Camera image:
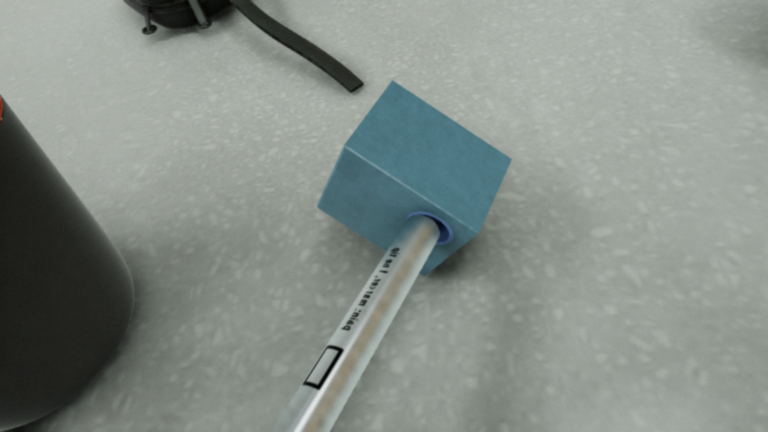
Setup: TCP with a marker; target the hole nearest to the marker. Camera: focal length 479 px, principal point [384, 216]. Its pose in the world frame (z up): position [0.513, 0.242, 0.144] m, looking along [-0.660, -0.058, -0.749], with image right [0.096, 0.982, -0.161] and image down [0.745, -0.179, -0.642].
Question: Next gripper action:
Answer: Tilt the marker's back end 2° right and 7° away from the camera, pivoting on its leading end. Move the marker 1.7 mm right and 2.7 mm away from the camera. Then slide it straight in.

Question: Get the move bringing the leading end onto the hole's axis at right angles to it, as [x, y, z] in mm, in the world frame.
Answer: [0.3, 0.5, -3.1]

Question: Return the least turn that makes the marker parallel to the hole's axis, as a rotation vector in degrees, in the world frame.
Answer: [4, 6, 0]

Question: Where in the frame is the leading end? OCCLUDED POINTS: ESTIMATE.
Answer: [424, 226]

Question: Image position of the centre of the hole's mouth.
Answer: [429, 228]

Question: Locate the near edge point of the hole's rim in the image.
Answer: [435, 218]

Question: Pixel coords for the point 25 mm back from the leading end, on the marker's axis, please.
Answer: [387, 288]

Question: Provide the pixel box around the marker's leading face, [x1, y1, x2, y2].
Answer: [407, 212, 441, 239]

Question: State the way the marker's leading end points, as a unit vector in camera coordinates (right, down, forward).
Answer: [0.45, -0.65, 0.62]

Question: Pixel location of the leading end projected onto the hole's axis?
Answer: [427, 233]

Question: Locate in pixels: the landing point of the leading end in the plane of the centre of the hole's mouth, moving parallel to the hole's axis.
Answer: [426, 221]

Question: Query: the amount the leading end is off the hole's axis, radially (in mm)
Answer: 3.2 mm
